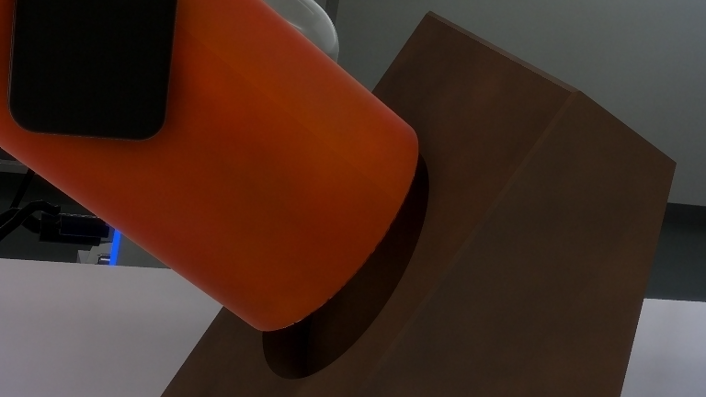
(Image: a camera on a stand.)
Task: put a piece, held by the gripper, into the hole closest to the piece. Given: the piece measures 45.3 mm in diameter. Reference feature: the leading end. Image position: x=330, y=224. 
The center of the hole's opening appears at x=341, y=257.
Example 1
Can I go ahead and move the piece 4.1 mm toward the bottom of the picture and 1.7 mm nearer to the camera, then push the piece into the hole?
Not yet. Tilt the piece's rear end 6 deg toward the bottom of the picture and 2 deg nearer to the camera, pivoting on its leading end. Then make that move, and slide it straight in.
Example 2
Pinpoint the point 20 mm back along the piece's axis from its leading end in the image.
x=245, y=158
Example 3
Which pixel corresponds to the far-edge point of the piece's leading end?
x=292, y=204
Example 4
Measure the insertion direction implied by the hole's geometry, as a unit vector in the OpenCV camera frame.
[0.77, 0.48, 0.41]
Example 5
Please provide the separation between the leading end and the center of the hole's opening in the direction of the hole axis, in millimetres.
4.3
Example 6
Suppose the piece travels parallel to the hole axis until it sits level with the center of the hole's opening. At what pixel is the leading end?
x=349, y=236
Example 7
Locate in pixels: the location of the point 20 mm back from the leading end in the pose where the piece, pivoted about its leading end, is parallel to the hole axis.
x=239, y=169
